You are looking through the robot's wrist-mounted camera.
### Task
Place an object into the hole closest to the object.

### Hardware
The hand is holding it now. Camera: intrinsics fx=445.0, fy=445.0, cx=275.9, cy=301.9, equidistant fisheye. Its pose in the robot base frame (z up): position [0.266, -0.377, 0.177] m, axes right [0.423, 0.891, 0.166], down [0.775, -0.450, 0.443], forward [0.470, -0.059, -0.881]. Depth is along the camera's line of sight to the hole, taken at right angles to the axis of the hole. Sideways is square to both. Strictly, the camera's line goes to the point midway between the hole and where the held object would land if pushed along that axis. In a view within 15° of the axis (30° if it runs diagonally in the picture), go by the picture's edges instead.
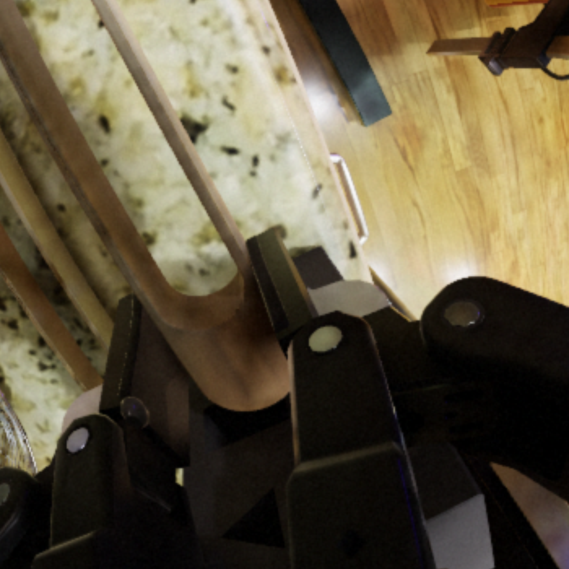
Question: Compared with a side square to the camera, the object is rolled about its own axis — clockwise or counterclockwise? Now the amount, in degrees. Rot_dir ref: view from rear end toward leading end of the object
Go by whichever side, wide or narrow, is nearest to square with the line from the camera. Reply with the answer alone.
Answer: 12.7° clockwise

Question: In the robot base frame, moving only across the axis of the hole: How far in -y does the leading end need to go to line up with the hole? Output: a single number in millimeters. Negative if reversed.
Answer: 11

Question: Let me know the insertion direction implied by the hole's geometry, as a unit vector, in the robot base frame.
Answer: [1.00, 0.00, 0.00]

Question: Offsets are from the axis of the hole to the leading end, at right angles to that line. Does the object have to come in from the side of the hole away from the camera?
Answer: No

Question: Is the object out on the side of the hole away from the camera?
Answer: No

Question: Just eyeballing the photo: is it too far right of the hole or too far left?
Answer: It's too far right.

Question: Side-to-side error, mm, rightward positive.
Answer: 10 mm

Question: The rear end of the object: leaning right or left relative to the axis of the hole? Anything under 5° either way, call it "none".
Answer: none

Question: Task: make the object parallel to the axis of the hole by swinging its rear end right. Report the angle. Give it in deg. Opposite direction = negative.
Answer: -1.0

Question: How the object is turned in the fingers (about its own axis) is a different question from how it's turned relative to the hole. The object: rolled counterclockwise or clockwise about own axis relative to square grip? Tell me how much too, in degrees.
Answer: 0.8° counterclockwise

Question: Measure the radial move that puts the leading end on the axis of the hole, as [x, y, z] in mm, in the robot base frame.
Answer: [0.0, -10.5, -2.8]

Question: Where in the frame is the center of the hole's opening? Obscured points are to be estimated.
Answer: [243, 413]

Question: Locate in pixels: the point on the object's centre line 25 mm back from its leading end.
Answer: [220, 311]

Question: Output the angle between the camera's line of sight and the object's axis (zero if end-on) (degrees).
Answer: 54.9

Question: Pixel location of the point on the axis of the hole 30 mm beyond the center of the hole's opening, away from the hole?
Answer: [187, 335]

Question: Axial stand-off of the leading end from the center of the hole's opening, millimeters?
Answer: 8 mm

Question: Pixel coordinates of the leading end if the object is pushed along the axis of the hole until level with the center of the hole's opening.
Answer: [277, 404]

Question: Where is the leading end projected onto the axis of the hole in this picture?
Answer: [229, 395]
